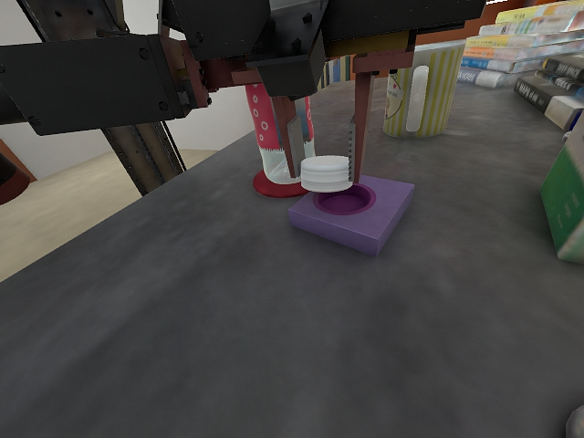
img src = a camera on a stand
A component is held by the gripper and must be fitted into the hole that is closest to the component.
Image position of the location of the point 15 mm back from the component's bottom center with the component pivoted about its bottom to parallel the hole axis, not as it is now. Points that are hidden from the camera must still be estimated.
(325, 166)
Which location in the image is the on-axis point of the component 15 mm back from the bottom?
(326, 165)
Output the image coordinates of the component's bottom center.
(326, 184)
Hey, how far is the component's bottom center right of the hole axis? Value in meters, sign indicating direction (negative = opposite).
-0.0129
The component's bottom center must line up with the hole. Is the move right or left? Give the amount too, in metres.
Right, 0.0129 m
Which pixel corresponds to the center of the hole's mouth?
(343, 196)
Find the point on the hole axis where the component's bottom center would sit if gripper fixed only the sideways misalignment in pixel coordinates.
(343, 183)
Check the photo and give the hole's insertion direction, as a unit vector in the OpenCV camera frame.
[0.14, 0.79, 0.59]
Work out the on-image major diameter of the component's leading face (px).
51 px
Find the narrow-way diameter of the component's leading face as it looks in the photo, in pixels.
15 px
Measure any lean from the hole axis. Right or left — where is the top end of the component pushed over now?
It is pushed over to the right.
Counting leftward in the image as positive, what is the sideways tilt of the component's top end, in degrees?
-3°
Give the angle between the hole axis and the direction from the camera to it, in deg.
58 degrees
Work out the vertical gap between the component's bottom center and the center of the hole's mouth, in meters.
0.0121 m
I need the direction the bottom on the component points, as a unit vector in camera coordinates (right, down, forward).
[0.06, 0.91, 0.42]
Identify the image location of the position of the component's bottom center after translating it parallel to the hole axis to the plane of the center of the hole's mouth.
(327, 197)
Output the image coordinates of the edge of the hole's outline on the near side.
(344, 212)
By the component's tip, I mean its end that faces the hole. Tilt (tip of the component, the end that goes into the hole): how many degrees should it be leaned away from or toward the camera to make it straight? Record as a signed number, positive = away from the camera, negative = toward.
12°
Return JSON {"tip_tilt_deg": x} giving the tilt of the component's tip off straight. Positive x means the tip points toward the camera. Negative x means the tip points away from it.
{"tip_tilt_deg": 12}
